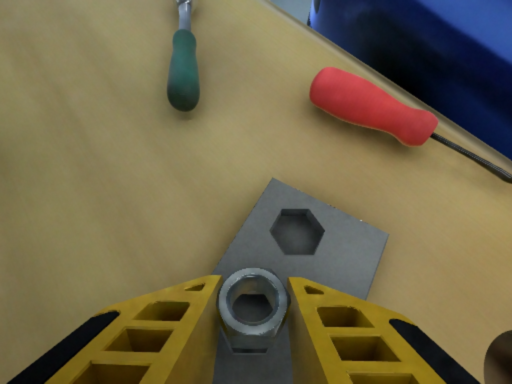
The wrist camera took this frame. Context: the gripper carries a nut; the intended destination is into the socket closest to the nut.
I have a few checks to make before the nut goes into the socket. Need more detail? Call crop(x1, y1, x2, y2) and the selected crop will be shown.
crop(200, 244, 340, 384)
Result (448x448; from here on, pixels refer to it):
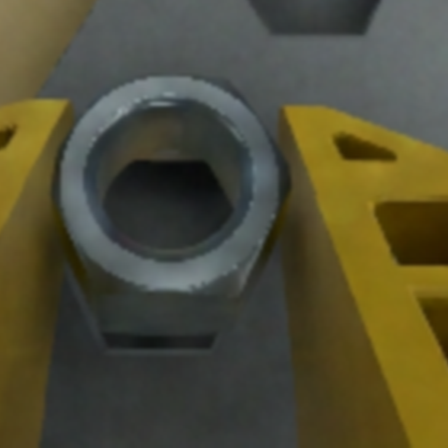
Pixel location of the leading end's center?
(168, 221)
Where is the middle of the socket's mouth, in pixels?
(158, 248)
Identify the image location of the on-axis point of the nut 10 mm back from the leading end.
(169, 178)
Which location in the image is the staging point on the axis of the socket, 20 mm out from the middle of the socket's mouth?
(152, 244)
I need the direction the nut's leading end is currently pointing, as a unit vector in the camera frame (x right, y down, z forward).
[-0.02, 0.74, 0.67]
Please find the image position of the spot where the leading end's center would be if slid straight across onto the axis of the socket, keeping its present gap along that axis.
(152, 244)
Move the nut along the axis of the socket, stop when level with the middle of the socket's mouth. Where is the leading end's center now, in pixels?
(170, 230)
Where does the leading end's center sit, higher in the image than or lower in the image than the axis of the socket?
Higher
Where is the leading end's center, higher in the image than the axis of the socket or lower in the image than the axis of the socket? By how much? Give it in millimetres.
2 mm higher
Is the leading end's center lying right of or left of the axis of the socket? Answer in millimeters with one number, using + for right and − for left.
2
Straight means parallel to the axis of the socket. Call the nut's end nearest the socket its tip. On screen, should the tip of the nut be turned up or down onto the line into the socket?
up
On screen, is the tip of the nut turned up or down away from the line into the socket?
down
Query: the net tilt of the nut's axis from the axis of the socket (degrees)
20
